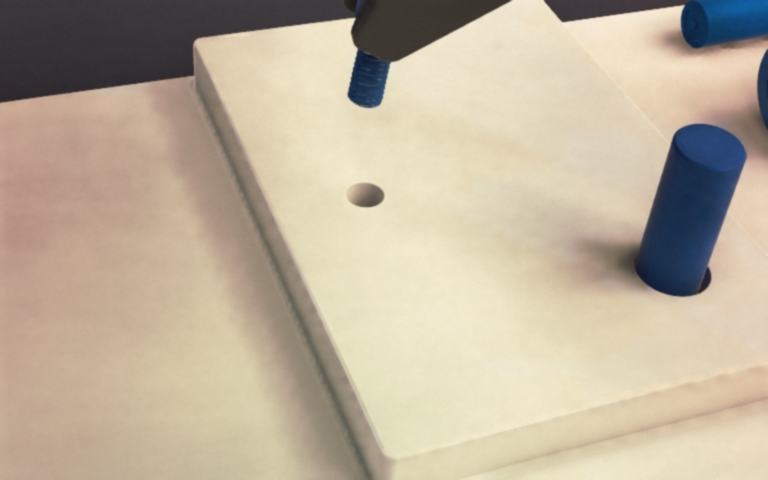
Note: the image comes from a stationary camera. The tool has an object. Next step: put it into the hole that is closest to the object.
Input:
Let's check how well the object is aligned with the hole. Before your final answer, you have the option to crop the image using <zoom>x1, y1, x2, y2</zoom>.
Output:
<zoom>290, 40, 500, 250</zoom>
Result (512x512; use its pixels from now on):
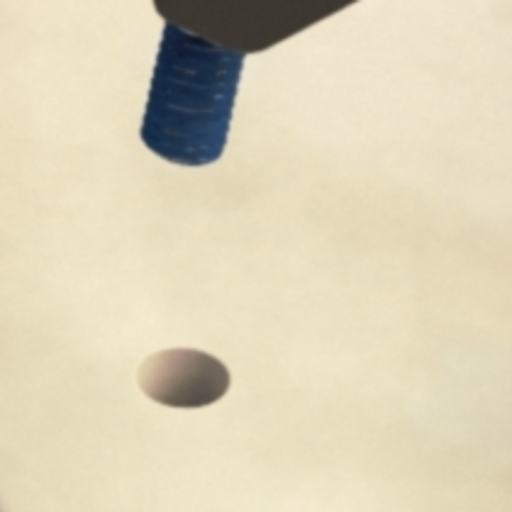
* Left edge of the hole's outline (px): (135, 372)
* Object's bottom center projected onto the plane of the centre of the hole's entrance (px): (164, 377)
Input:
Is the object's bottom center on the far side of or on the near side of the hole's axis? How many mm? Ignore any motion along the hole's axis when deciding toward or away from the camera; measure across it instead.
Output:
Near side, 0.3 mm
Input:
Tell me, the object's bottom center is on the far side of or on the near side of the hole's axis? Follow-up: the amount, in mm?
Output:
Near side, 0.3 mm
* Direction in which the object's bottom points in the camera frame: [-0.20, 0.74, 0.64]
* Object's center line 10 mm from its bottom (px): (203, 51)
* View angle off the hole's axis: 51°
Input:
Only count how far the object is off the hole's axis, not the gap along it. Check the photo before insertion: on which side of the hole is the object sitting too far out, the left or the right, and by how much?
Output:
The left, 1.7 mm
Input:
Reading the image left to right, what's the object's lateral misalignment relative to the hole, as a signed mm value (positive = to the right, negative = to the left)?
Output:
-1.7 mm
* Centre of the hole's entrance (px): (182, 376)
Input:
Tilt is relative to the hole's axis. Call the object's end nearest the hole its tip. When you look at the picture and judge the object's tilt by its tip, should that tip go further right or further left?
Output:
The tip should go further right.
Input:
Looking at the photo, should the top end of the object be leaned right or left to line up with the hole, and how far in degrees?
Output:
Left, 8°
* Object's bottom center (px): (181, 143)
